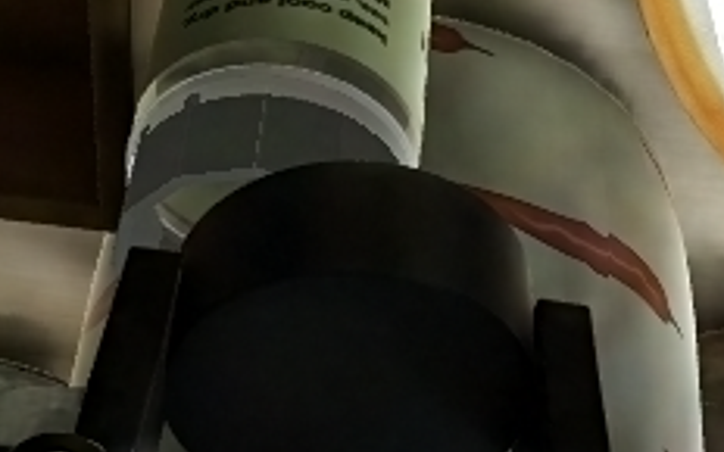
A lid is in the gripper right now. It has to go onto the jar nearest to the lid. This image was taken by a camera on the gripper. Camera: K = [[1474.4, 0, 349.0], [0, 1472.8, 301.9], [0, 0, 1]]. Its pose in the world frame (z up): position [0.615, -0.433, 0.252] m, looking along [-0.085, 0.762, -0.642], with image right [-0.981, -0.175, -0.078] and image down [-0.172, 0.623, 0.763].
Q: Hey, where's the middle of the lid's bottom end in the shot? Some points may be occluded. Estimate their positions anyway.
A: (350, 293)
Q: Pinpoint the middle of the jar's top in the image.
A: (259, 274)
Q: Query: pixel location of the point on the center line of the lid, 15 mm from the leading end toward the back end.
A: (348, 375)
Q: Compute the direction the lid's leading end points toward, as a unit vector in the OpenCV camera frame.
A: [0.03, -0.73, 0.68]
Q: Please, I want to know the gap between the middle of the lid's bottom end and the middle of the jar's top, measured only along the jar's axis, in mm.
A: 11.4 mm
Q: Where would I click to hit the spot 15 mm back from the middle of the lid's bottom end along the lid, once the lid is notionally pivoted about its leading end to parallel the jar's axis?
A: (342, 379)
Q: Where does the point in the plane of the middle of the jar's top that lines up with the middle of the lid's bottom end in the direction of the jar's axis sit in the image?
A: (357, 232)
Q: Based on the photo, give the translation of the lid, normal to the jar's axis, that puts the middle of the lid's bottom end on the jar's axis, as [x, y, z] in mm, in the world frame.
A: [12.6, 12.7, 0.0]
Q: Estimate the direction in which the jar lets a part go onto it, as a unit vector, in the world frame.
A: [0.00, 0.00, -1.00]
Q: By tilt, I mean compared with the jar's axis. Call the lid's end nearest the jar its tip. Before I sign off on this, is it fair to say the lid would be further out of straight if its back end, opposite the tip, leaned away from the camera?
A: No
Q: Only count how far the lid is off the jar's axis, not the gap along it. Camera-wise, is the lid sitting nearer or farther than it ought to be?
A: nearer
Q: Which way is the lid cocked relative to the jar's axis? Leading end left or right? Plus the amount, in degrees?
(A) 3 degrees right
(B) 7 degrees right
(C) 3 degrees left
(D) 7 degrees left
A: C
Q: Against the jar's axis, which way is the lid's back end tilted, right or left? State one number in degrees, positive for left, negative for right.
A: -3
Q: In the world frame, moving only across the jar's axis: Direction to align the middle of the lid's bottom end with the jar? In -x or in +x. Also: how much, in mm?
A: +x, 12.6 mm
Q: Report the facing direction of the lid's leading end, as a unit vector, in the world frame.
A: [0.04, 0.06, -1.00]
